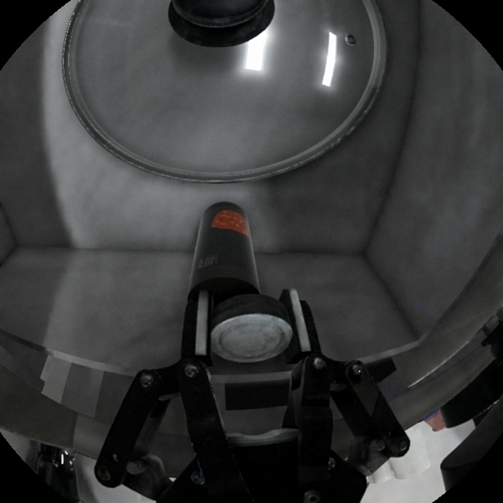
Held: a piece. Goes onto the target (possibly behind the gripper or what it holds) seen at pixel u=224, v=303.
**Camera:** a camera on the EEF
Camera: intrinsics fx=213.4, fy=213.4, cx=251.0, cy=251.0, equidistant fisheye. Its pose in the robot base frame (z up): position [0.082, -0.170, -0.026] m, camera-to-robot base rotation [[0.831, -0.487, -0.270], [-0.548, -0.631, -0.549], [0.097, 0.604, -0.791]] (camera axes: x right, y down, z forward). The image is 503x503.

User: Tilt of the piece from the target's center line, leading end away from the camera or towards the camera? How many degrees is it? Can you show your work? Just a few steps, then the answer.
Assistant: If it were straight, the piece would be seen about 56° from end-on
It's seen about 51° from end-on
Its back end leans 56 - 51 = 5° towards the camera, so its leading end points away from the camera
Answer: 5° away
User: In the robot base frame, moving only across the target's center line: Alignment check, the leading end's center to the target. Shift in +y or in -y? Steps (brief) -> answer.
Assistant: Move right ≈ -12.4 mm, along [0.83, -0.56, 0.00]
Move away from the camera ≈ -2.2 mm, along [-0.56, -0.83, 0.00]
y: -12.4 × -0.56 + -2.2 × -0.83 = 8.8 mm
Answer: +y
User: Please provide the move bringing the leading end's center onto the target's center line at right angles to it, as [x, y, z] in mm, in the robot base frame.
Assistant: [-9.0, 8.7, 0.0]
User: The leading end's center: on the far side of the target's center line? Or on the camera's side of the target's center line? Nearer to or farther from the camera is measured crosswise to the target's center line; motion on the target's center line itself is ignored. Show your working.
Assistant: Leading end at [249, 322], target at [224, 303]
Gap along the axis ≈ 11.3 mm
Pushed straight on, it lands at [247, 305]
Its miss has a component of 2.5 px away from the camera
Scale that way ≈ 1.14 px/mm
Offset = 2.5 / 1.14 = 2.2 mm
Answer: far side
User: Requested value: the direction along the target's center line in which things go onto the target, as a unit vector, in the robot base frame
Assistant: [0.00, 0.00, -1.00]
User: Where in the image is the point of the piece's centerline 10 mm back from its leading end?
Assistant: [250, 337]
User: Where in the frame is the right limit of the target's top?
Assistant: [261, 301]
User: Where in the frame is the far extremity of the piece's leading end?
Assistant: [249, 343]
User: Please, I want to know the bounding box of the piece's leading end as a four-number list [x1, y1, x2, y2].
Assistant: [209, 293, 287, 343]
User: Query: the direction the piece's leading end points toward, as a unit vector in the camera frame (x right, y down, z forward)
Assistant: [-0.09, -0.53, 0.84]
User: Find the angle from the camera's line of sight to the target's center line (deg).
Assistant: 51
